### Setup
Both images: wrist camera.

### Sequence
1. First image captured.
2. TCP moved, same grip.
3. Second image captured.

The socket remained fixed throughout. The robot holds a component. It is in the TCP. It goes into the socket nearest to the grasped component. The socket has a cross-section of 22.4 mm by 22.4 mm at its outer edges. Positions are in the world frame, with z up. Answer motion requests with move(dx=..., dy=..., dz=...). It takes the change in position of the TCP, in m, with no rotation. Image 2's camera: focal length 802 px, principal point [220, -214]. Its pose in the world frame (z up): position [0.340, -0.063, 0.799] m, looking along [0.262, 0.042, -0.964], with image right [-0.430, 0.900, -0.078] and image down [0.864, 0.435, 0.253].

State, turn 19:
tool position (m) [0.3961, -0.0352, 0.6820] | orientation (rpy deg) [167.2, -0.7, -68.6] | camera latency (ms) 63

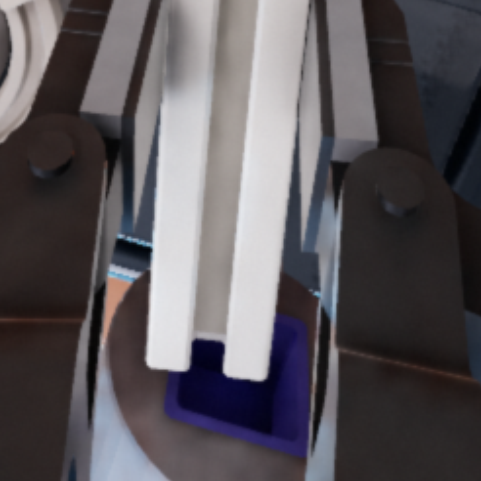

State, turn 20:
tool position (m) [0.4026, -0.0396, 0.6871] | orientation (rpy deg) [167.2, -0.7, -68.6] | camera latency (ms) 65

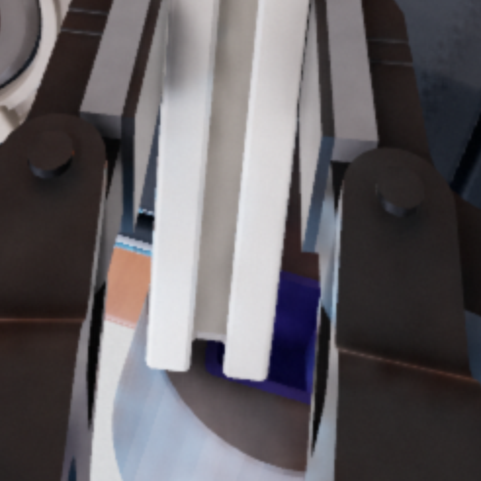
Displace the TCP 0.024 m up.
move(dx=0.0000, dy=0.0000, dz=0.0240)

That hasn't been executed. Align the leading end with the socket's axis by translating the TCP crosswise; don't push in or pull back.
move(dx=-0.0024, dy=0.0138, dz=-0.0067)

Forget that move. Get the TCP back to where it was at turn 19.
move(dx=-0.0065, dy=0.0044, dz=-0.0051)
